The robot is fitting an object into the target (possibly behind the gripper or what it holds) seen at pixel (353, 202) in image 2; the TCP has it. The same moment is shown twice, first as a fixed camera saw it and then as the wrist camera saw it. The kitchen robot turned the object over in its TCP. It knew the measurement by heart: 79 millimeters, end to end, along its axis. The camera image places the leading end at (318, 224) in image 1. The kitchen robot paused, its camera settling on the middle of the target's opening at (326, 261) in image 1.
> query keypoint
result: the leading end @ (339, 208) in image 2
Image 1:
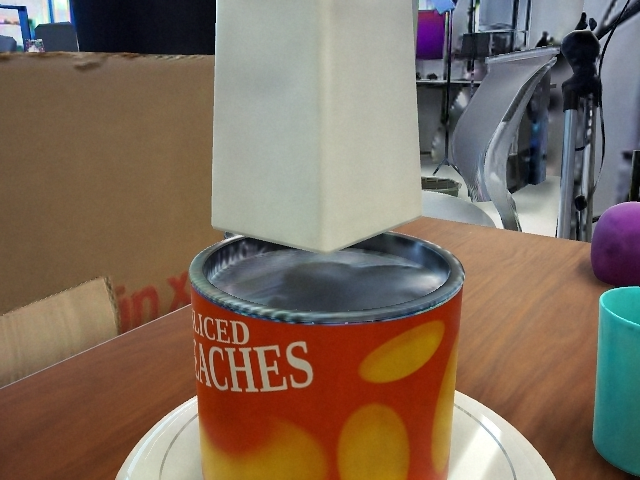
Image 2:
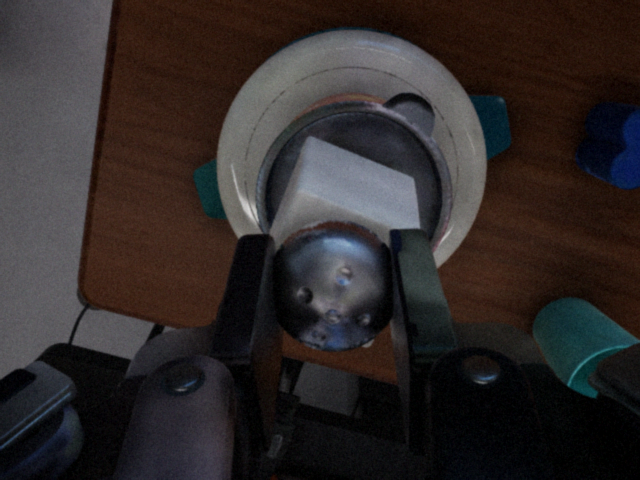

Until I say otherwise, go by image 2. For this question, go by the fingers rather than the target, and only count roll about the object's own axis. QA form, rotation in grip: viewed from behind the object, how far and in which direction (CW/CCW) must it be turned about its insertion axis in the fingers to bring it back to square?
25° CCW
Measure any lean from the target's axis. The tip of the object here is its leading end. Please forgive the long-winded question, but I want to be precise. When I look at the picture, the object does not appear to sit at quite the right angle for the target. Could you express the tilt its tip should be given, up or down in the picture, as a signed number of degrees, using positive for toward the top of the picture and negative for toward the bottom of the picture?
+2°
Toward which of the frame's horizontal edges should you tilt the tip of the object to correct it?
Toward the top edge
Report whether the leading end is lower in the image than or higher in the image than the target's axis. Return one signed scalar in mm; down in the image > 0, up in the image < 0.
-0.6
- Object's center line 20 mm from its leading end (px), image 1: (315, 136)
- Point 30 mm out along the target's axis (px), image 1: (327, 134)
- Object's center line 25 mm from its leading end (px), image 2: (338, 228)
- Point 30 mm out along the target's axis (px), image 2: (354, 228)
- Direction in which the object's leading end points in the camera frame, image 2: [0.05, -0.27, 0.96]
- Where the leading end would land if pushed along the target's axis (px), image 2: (340, 200)
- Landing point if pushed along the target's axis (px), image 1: (318, 266)
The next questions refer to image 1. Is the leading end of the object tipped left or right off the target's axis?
Right
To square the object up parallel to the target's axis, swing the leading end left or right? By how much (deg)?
2 deg left
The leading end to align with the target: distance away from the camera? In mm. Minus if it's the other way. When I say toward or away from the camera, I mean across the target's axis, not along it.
+3.8
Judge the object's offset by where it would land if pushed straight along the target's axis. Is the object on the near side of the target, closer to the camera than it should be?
Yes
